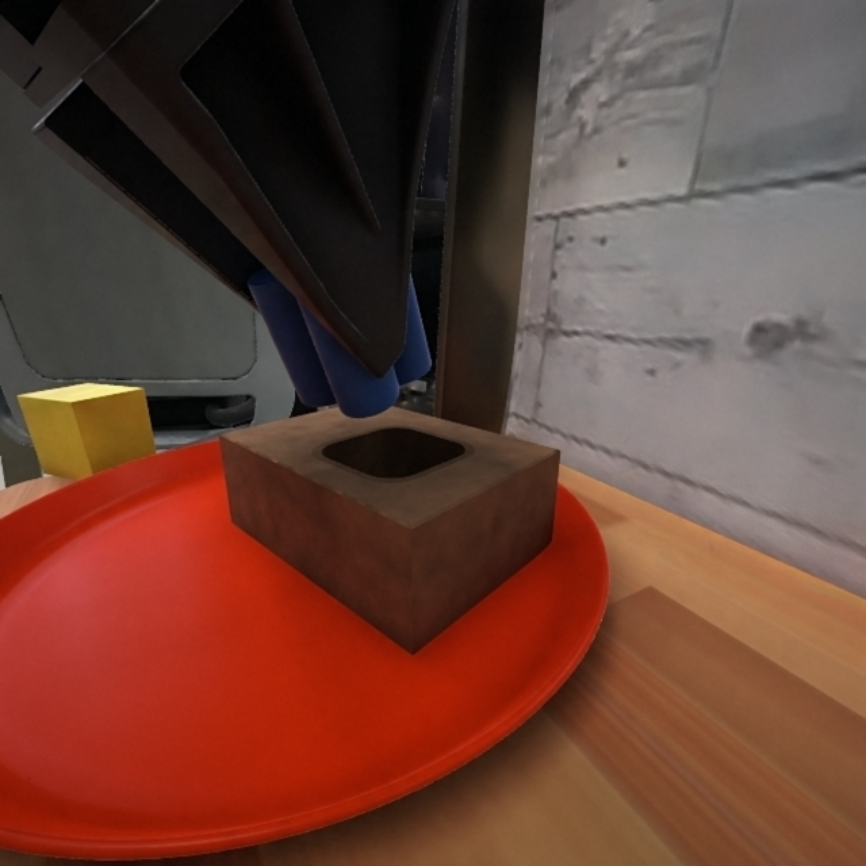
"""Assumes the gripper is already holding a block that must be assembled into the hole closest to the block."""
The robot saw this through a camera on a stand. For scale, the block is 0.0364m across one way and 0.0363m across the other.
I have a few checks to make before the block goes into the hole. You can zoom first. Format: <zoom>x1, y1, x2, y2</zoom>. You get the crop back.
<zoom>230, 280, 570, 620</zoom>
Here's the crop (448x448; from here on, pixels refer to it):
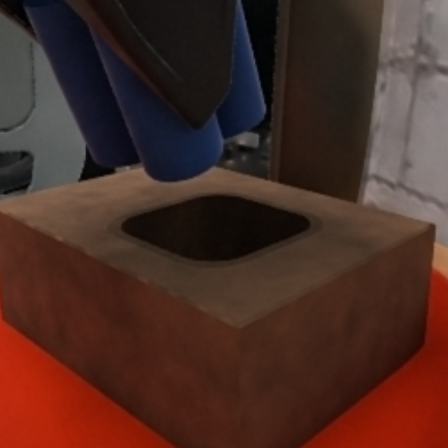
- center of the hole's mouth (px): [216, 223]
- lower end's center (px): [179, 132]
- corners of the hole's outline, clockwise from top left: [104, 224], [219, 190], [326, 222], [211, 269]
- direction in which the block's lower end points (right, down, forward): [0.20, 0.78, 0.60]
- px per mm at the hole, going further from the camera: 1.5
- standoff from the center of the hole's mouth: 19 mm
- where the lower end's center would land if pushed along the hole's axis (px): [182, 207]
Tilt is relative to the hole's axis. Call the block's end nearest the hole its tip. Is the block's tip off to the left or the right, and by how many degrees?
The right, 14°
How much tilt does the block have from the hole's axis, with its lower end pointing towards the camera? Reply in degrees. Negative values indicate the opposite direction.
-18
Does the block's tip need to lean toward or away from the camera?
It needs to lean toward the camera.
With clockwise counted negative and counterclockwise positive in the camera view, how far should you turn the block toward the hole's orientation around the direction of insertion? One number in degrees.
-7°
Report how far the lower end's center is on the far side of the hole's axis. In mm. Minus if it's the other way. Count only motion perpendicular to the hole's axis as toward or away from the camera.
13
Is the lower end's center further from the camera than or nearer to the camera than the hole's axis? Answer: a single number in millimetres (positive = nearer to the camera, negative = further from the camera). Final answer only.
-13
